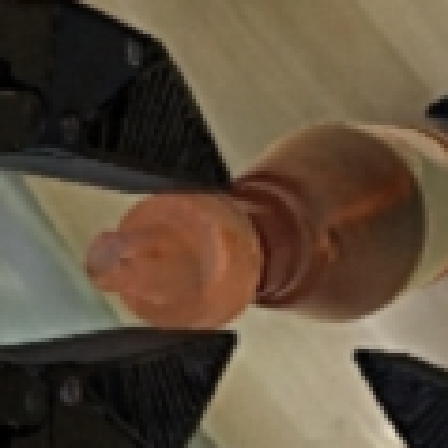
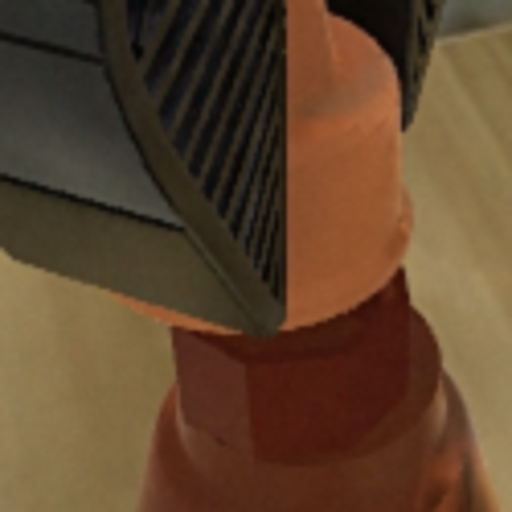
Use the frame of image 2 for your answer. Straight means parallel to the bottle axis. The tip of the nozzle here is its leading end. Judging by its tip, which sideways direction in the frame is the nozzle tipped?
Left
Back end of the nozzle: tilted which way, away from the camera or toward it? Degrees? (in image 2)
Away from the camera, 6°
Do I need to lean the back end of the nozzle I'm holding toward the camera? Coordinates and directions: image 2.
Yes.
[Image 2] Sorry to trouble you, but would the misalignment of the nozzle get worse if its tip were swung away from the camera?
No
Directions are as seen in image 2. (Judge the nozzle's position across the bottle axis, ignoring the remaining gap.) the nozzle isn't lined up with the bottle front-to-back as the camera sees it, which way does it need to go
forward, toward the camera
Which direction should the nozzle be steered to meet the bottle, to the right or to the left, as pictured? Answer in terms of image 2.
It should be steered to the right.
